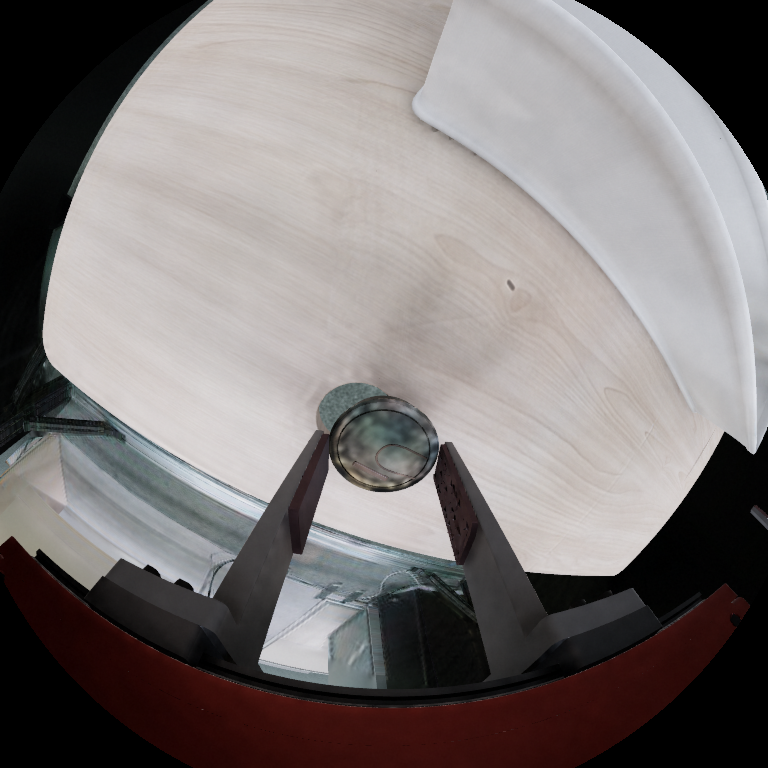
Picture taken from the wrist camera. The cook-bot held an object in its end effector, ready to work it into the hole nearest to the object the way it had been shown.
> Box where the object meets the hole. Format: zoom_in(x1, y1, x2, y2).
zoom_in(270, 290, 500, 520)
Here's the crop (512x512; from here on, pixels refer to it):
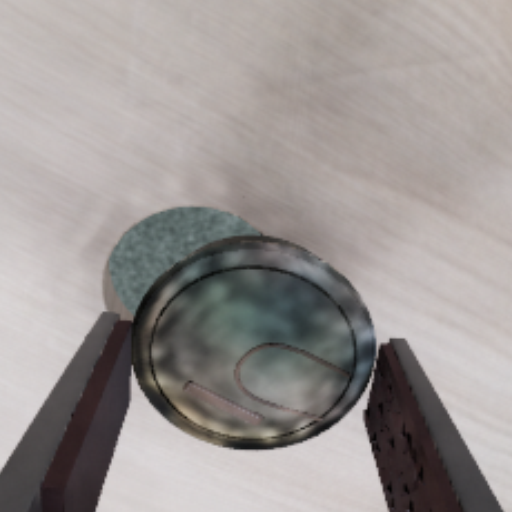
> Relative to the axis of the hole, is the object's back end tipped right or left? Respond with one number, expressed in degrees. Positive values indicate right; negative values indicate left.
-7
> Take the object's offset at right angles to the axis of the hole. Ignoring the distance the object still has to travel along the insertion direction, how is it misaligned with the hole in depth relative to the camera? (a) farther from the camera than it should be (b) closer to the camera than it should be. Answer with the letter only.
b
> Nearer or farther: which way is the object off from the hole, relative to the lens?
Nearer
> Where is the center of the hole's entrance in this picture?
(192, 291)
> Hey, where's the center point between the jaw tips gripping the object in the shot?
(250, 374)
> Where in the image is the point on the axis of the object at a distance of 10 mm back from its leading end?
(251, 349)
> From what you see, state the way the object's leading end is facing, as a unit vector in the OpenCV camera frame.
[0.01, -0.34, 0.94]
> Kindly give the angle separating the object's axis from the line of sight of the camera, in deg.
30 degrees
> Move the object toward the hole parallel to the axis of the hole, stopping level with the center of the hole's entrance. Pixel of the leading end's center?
(242, 279)
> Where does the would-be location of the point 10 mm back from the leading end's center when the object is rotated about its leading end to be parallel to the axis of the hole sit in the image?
(257, 349)
